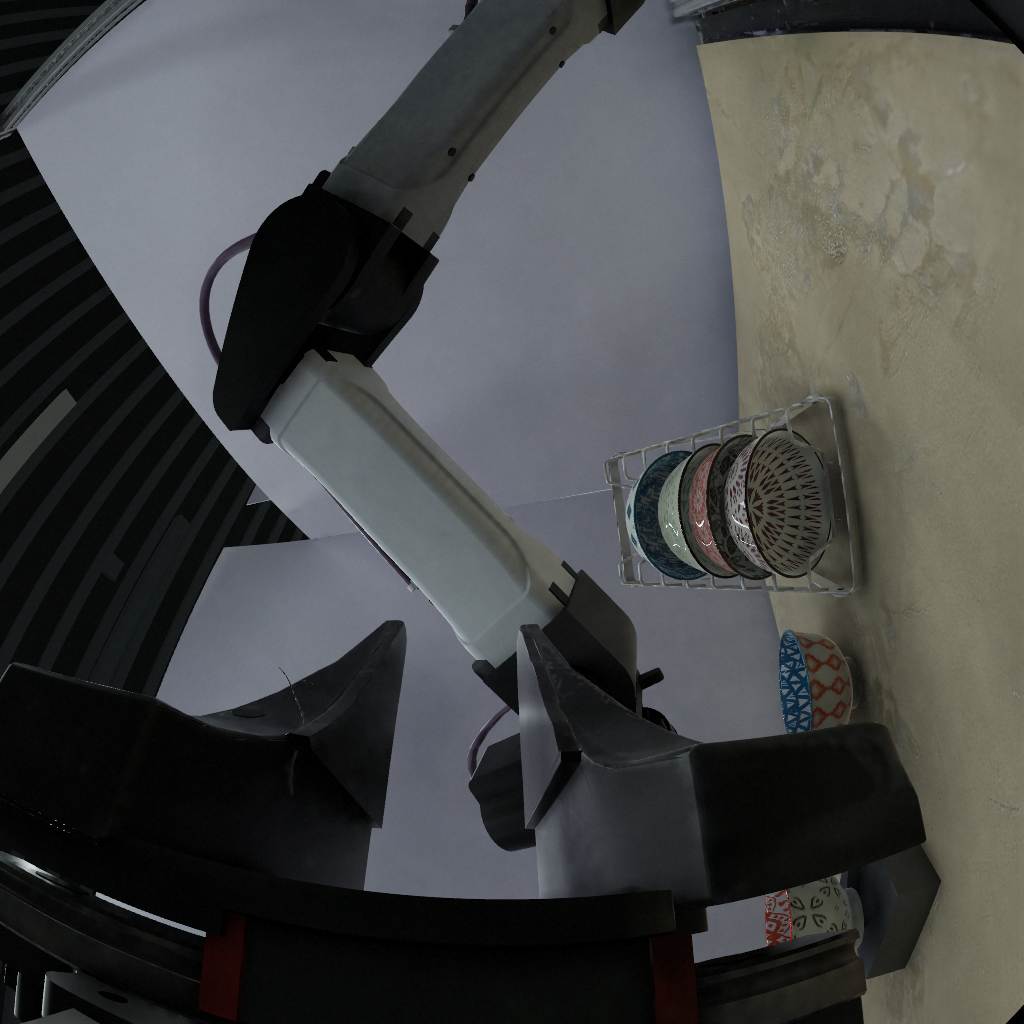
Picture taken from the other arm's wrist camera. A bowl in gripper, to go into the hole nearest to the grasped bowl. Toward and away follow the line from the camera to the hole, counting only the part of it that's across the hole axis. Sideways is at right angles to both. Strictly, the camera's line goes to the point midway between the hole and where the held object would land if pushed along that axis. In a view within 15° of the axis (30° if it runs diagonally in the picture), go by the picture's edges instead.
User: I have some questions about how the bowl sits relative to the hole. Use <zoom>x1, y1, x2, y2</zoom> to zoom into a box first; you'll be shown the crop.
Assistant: <zoom>700, 804, 920, 1024</zoom>
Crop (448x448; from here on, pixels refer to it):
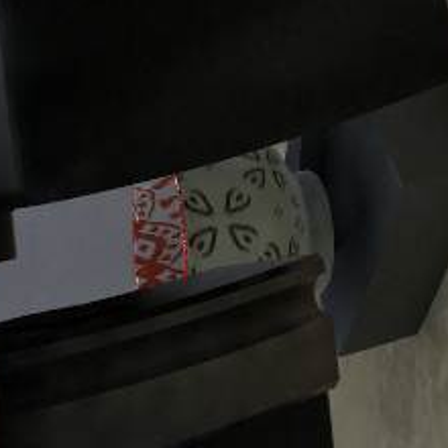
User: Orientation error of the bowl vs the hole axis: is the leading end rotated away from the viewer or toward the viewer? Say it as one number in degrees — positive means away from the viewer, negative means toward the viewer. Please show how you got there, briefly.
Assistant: If it were straight, the bowl would be seen about 73° from end-on
It's seen about 74° from end-on
Its tail end leans 74 - 73 = 1° away from the viewer, so its leading end points toward the viewer
=> -1
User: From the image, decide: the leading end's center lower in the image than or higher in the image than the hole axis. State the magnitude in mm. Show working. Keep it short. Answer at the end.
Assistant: Leading end at (314, 232), hole at (323, 184)
Gap along the axis ≈ 11.0 mm
Pushed straight in, it lands at (342, 224)
Its miss has a component of 44.3 px toward the bottom of the picture
Scale that way ≈ 2.51 px/mm
Offset = 44.3 / 2.51 = 17.6 mm
=> 17.6 mm lower
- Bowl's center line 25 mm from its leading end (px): (248, 247)
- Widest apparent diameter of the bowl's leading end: 125 px
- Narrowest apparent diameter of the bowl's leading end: 38 px
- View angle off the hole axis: 72°
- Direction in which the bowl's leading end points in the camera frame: [0.95, -0.16, -0.26]
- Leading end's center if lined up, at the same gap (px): (296, 191)
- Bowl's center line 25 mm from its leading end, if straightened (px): (248, 247)
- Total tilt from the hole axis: 1°
